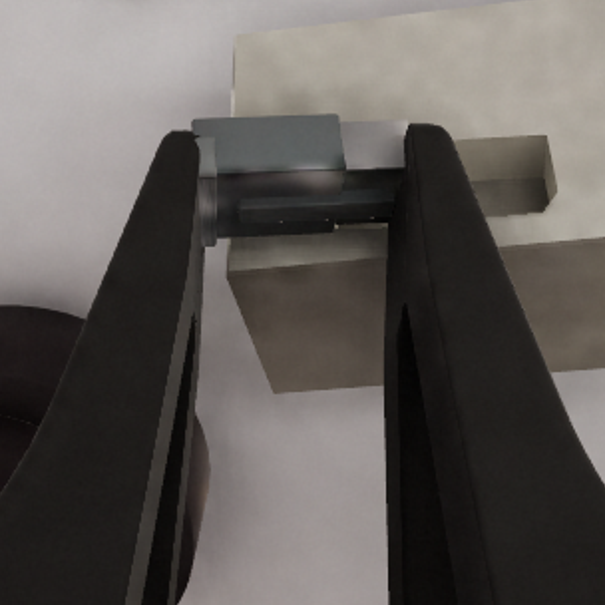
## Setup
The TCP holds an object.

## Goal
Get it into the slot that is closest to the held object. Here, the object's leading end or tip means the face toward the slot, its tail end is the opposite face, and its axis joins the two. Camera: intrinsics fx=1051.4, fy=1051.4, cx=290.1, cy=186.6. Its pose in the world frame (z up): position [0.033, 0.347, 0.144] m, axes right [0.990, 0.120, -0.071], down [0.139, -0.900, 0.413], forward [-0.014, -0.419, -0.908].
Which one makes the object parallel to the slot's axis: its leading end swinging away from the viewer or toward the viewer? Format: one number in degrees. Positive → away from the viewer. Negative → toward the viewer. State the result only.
-5
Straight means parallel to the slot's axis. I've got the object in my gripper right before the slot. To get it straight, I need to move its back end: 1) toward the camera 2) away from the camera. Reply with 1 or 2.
2
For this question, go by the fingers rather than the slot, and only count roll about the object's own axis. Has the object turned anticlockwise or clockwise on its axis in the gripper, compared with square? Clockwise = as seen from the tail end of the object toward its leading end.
Anticlockwise
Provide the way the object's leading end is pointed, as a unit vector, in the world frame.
[0.00, -0.84, -0.54]
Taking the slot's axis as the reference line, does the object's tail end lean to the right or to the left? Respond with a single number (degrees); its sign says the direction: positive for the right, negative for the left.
12
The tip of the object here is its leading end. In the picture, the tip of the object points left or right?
left
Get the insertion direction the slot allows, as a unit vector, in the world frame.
[0.23, -0.84, -0.50]
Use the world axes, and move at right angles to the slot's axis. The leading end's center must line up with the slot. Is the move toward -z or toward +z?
-z
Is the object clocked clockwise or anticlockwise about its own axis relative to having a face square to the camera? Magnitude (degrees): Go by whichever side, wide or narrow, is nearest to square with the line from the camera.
Anticlockwise, 12°
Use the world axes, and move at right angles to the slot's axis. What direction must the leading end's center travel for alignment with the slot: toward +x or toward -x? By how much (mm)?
+x, 13.0 mm
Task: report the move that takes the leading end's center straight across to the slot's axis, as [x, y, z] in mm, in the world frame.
[13.0, 6.0, -4.1]
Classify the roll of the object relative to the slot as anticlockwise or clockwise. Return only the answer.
Anticlockwise
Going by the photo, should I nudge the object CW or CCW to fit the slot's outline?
Nudge it 4° CW.
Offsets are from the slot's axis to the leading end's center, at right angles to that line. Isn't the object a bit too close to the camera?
Yes
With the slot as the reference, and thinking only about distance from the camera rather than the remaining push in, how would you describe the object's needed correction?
Further from the camera
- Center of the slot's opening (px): x=440, y=181
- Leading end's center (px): x=295, y=214
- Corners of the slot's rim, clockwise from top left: x=327, y=153, x=546, y=130, x=561, y=210, x=330, y=232
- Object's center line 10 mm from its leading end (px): x=303, y=156
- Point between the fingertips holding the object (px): x=300, y=155
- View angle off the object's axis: 31°
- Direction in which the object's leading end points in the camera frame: [-0.06, 0.53, 0.85]
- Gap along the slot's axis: 3.5 mm
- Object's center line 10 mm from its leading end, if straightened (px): x=278, y=151
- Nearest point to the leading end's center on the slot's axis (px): x=438, y=160
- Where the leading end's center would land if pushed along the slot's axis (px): x=301, y=233
